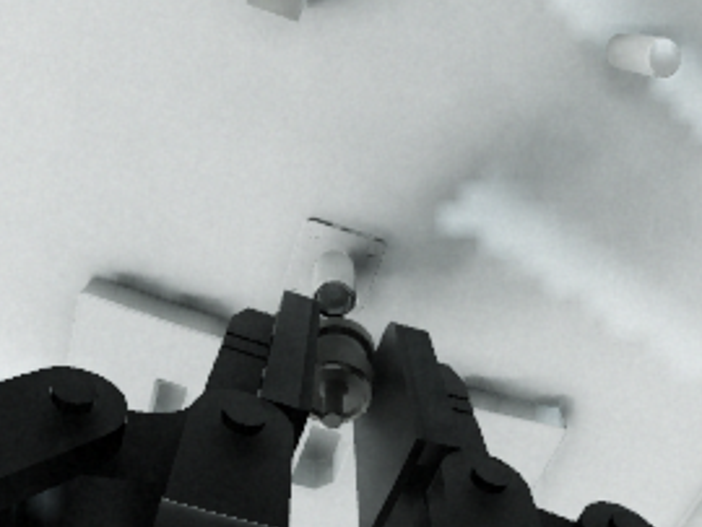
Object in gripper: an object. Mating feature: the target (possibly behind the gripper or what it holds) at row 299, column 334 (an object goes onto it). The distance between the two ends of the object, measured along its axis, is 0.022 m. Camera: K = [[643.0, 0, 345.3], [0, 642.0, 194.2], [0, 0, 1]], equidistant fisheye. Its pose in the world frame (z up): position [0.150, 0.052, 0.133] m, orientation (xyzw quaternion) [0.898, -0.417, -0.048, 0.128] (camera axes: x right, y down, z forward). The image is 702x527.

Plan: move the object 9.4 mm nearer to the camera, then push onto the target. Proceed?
No. Swing the object's tail end 3° nearer to the camera, pivoting on its leading end. Then make that move, and slide it straight on.

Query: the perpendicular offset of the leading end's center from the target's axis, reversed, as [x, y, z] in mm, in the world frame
[7.0, 6.3, 0.0]

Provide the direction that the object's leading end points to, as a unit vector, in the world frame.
[0.06, 0.00, -1.00]

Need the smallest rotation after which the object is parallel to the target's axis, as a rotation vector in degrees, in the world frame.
[0, 3, 0]

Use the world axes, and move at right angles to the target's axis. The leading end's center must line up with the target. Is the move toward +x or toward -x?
+x
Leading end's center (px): (335, 349)
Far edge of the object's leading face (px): (336, 380)
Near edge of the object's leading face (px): (335, 315)
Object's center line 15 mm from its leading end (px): (333, 395)
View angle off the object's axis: 32°
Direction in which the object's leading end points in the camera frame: [0.01, -0.32, 0.95]
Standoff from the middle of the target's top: 2.3 mm
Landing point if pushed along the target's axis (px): (335, 343)
